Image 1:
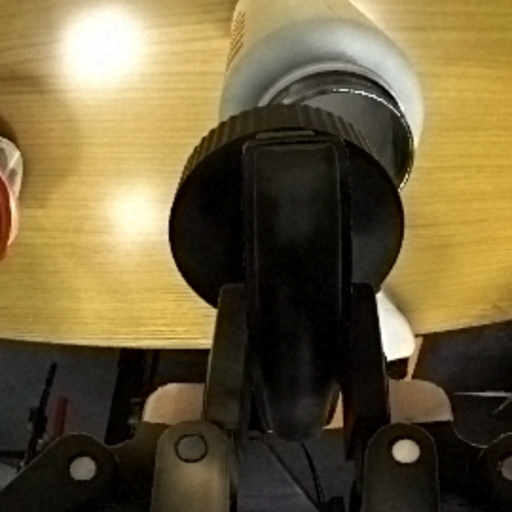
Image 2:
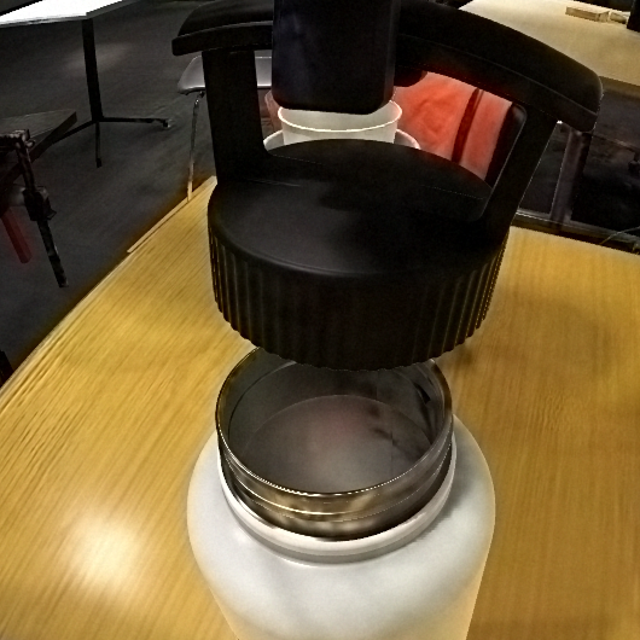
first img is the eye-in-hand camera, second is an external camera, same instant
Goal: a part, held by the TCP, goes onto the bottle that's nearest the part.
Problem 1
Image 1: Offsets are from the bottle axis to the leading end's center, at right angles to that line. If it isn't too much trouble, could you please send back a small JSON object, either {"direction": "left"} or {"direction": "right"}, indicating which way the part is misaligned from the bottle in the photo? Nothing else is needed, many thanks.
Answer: {"direction": "left"}
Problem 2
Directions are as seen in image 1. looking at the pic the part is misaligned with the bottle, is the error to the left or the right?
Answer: to the left
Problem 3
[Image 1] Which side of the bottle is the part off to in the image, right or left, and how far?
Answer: Left, 21 mm
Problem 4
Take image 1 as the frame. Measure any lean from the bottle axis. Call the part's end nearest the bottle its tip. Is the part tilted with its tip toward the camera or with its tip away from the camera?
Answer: It's tilted 4° with its tip away from the camera.
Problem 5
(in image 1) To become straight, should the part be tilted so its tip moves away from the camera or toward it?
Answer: It should be tilted so its tip moves toward the camera.
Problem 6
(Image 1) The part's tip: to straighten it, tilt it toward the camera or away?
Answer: Toward, by 4°.
